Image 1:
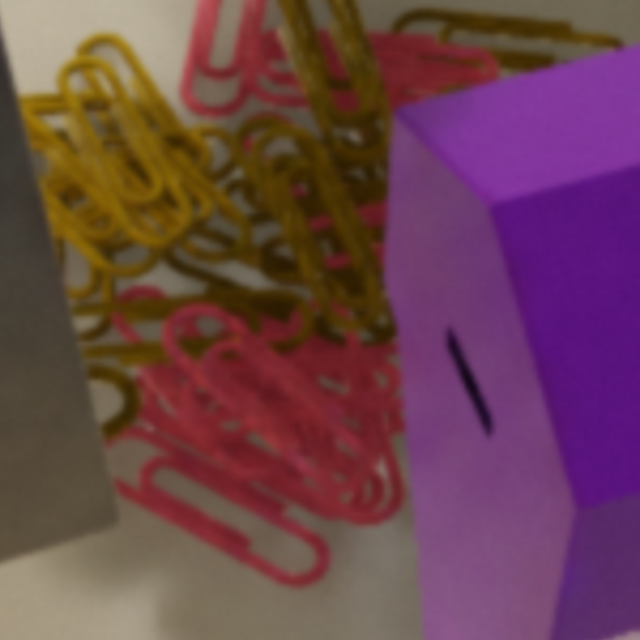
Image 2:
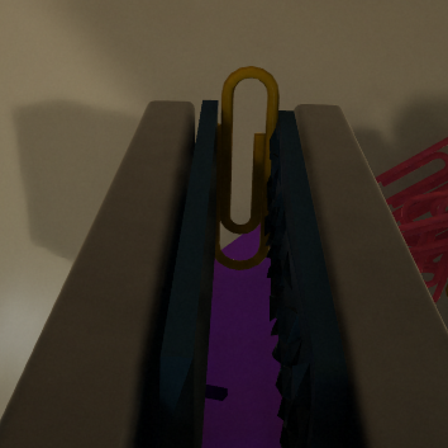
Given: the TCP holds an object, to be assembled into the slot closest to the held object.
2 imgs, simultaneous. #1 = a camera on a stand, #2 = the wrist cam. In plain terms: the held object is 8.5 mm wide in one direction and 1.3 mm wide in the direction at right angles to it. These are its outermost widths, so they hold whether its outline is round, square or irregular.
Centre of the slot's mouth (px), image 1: (469, 381)
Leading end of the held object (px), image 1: (140, 390)
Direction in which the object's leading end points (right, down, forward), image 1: [0.95, -0.24, 0.18]
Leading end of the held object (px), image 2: (238, 269)
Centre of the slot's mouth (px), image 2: (197, 389)
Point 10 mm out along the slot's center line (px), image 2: (196, 340)
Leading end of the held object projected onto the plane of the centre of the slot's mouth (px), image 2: (235, 401)
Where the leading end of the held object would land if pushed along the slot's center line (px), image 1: (440, 308)
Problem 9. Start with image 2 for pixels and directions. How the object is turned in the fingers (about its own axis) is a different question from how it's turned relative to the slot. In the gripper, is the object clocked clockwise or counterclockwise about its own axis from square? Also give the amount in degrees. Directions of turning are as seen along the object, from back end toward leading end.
2° clockwise
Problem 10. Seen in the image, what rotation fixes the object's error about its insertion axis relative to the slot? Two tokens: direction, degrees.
clockwise 11
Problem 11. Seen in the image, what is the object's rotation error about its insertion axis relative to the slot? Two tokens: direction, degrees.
anticlockwise 11
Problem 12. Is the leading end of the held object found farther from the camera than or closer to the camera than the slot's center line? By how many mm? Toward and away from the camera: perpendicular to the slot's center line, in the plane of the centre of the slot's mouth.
2.8 mm closer
